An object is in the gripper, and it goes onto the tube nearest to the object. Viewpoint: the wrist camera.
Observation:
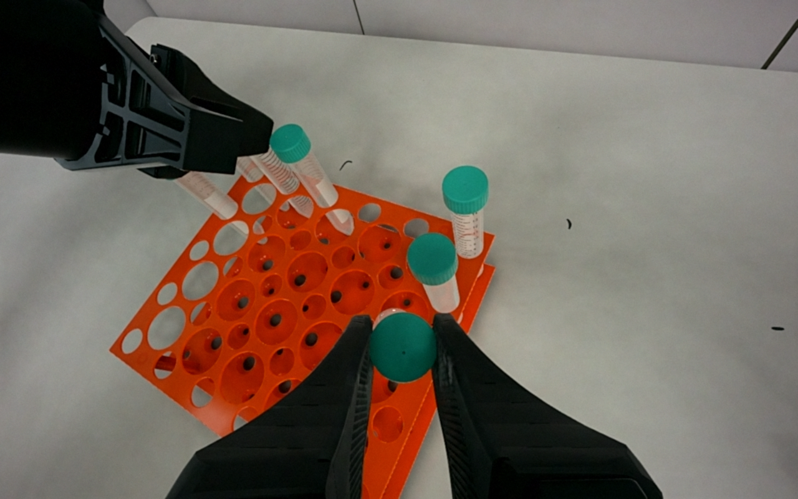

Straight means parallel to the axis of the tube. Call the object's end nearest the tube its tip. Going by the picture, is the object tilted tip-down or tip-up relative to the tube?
tip-up

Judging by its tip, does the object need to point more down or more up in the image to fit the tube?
down

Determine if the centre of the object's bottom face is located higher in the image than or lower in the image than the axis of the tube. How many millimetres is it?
12 mm lower

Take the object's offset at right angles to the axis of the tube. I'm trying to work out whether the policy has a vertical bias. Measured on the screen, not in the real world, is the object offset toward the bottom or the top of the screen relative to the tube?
Bottom

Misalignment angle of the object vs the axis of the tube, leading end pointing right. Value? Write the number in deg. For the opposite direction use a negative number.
-13

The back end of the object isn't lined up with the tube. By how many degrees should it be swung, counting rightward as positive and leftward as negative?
-13°

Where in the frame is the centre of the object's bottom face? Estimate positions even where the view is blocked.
(402, 348)

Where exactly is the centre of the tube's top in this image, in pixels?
(393, 328)

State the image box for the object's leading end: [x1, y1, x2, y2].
[370, 316, 435, 383]

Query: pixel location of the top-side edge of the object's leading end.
(402, 316)

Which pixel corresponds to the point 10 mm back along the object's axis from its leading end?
(403, 345)

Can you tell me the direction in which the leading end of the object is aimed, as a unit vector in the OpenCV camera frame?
[-0.01, 0.35, 0.94]

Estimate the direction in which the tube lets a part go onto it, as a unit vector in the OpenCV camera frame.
[0.21, 0.44, 0.87]

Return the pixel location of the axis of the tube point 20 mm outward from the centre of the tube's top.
(379, 314)

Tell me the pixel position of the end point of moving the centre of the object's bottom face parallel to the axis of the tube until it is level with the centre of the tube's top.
(412, 357)
